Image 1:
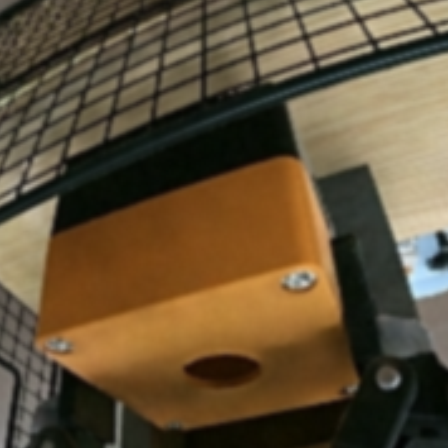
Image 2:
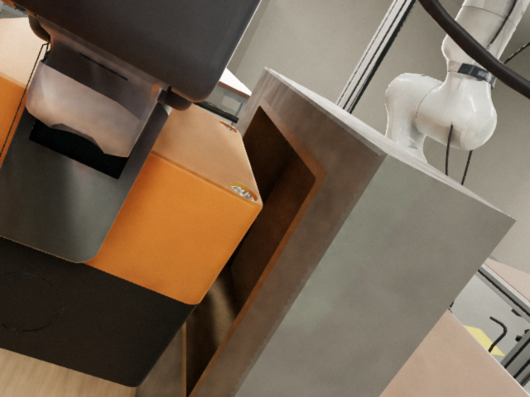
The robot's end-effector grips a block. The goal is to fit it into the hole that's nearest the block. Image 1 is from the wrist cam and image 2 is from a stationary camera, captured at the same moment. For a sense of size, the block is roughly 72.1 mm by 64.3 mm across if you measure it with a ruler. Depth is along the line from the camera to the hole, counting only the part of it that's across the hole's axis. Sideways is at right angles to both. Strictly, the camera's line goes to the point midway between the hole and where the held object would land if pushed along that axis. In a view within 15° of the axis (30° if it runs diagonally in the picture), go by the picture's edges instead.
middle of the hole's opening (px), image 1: (252, 365)
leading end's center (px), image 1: (256, 331)
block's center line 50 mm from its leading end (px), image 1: (200, 253)
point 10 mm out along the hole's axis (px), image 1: (242, 351)
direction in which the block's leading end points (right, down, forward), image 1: [0.36, 0.43, 0.83]
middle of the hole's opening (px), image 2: (229, 226)
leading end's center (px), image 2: (200, 240)
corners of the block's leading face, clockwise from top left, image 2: (241, 131), (267, 209), (144, 391), (163, 257)
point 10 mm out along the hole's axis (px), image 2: (200, 216)
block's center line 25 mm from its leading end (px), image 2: (129, 208)
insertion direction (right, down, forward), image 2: [0.87, 0.36, 0.33]
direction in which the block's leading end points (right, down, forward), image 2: [0.83, 0.44, 0.33]
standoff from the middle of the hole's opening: 5.3 mm
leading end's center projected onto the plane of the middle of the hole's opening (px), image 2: (215, 245)
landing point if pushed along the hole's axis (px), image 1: (261, 338)
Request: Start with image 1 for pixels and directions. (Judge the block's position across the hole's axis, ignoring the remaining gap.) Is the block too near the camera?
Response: No
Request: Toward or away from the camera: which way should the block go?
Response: Toward the camera
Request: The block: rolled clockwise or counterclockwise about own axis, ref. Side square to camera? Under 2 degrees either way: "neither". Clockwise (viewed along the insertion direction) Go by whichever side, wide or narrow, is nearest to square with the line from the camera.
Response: clockwise
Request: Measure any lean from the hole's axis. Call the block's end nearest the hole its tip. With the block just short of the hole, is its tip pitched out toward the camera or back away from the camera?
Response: Back away from the camera
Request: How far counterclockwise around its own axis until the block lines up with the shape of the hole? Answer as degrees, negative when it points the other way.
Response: 1
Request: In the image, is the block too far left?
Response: No
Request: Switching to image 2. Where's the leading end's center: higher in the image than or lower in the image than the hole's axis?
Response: lower
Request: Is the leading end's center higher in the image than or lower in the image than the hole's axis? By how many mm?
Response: lower, 7.5 mm
